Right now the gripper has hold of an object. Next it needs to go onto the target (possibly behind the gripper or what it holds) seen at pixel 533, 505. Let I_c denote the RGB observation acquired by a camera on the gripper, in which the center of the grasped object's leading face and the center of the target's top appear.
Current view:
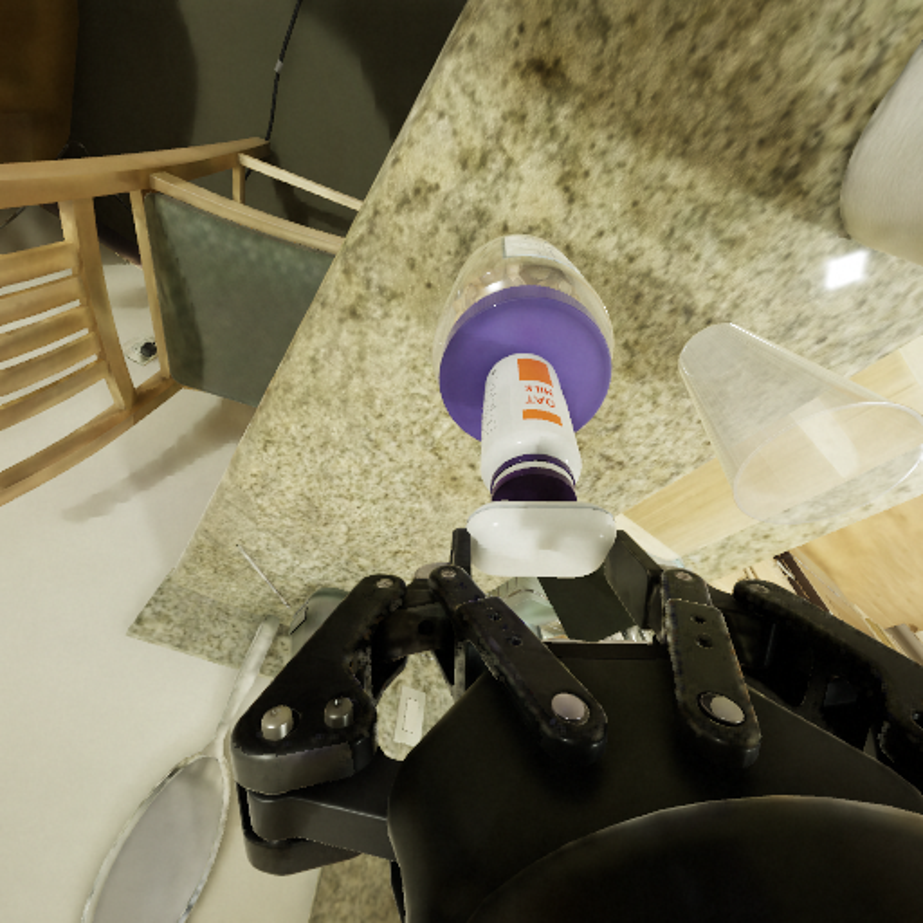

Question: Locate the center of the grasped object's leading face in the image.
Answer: (535, 522)
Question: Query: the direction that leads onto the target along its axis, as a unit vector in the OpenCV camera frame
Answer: [0.06, -0.65, 0.76]
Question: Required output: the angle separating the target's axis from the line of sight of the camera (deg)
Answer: 47
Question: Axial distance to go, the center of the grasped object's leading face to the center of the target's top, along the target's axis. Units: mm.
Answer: 9.6 mm
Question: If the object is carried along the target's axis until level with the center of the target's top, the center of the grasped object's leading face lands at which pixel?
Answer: (533, 505)
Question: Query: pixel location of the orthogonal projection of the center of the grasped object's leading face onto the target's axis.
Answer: (535, 522)
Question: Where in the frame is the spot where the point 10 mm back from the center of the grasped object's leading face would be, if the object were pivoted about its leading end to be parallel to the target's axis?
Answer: (537, 540)
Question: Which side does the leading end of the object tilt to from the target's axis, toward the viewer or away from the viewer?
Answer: toward
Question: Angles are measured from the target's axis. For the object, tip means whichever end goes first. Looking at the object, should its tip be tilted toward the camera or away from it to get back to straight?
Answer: away
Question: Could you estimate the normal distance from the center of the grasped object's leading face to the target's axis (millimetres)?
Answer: 0.2
